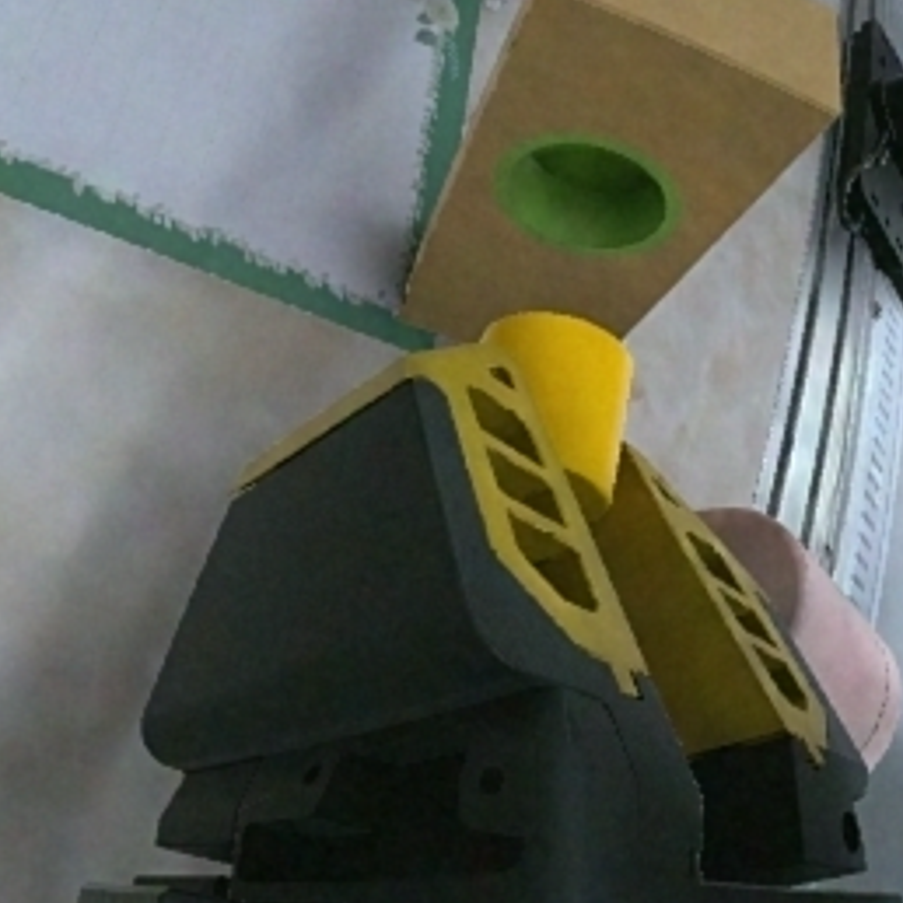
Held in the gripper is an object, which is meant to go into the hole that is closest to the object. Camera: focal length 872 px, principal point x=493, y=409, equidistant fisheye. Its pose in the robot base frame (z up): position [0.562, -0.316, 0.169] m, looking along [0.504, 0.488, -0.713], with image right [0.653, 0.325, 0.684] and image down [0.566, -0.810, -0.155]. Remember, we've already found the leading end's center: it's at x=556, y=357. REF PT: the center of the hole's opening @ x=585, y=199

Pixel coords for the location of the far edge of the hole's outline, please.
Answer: x=575, y=245
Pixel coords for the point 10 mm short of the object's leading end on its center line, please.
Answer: x=545, y=410
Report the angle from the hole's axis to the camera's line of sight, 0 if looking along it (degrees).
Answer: 51
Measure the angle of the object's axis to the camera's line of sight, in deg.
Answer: 58
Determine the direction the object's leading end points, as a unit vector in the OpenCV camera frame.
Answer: [0.21, -0.86, 0.47]
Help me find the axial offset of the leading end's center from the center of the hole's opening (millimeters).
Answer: 35.7
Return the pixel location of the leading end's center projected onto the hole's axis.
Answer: x=549, y=364
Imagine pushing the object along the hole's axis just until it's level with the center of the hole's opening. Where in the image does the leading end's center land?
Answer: x=592, y=191
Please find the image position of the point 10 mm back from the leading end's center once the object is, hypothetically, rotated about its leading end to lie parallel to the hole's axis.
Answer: x=544, y=412
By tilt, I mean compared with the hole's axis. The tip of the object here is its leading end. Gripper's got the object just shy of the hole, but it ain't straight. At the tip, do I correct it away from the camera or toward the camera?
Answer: Toward
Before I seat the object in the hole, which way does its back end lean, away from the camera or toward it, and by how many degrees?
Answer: Toward the camera, by 4 degrees.
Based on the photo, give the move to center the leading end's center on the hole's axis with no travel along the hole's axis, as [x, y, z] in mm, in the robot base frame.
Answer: [1.1, 0.2, -2.6]
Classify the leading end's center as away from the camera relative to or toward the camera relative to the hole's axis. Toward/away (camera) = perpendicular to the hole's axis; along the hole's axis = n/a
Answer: toward
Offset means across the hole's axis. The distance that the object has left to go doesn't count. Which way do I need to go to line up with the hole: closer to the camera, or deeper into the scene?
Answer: Deeper into the scene.
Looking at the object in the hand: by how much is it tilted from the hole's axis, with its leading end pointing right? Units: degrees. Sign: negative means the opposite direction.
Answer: -1
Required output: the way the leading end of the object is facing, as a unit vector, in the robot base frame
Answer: [-0.12, 0.99, -0.06]
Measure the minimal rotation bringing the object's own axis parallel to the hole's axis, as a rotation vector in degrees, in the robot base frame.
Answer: [3, 0, 2]
